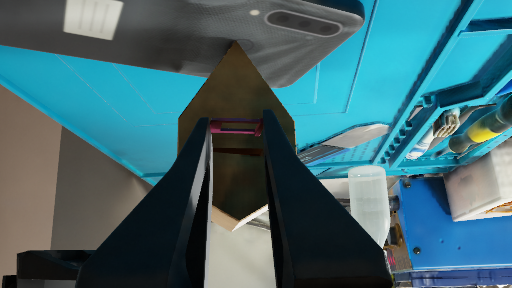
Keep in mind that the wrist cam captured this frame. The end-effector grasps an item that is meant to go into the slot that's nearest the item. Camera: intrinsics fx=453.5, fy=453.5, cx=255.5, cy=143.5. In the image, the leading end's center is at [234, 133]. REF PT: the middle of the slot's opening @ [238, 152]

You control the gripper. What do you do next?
Shift the item 4.0 mm to the right and 2.6 mm nearer to the camera. Then guide it straight in.
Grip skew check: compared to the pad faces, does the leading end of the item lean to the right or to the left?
Left
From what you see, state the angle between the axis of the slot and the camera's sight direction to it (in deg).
18
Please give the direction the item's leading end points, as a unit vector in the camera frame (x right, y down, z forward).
[-0.17, 0.31, 0.94]
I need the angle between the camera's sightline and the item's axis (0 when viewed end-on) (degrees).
21
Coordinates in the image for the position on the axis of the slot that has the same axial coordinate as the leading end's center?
[242, 143]
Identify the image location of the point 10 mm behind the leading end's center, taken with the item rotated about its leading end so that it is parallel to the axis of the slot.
[237, 123]
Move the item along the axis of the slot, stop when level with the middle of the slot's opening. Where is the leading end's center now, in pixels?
[230, 142]
